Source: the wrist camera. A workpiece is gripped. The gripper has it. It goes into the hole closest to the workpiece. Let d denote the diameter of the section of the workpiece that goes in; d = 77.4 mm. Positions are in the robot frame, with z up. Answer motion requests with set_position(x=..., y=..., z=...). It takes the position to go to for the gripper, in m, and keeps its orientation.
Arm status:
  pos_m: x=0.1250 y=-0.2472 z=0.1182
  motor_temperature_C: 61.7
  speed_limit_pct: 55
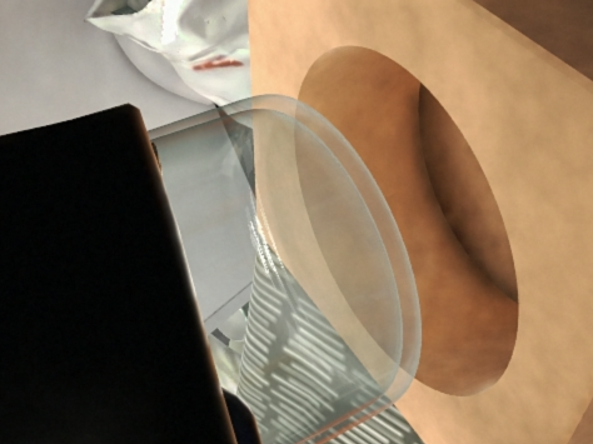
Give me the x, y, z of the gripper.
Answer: x=0.1250 y=-0.2472 z=0.1182
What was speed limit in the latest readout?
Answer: 55%
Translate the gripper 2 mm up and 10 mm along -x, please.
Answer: set_position(x=0.1150, y=-0.2472, z=0.1202)
